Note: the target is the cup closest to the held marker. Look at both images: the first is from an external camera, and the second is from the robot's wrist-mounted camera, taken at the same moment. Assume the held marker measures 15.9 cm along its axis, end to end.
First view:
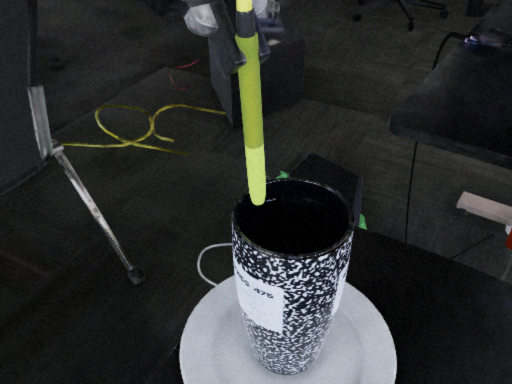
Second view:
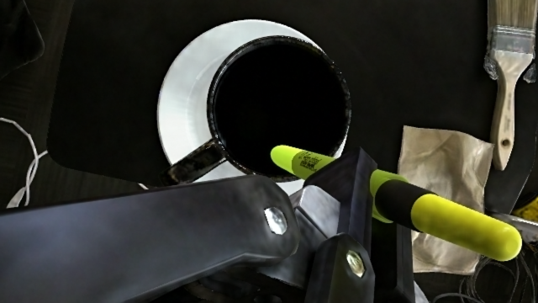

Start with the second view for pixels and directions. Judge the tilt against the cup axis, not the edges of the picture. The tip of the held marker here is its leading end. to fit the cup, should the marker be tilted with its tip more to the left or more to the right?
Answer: right
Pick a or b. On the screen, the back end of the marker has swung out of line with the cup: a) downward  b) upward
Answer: a
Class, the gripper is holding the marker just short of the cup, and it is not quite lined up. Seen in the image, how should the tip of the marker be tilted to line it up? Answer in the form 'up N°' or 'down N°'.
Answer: down 2°
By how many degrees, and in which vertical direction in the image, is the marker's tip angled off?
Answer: 2° up
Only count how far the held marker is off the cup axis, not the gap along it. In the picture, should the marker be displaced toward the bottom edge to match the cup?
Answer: No
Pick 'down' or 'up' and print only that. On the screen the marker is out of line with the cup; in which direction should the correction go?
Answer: up
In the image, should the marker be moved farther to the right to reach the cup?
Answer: Yes
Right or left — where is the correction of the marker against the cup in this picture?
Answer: Right
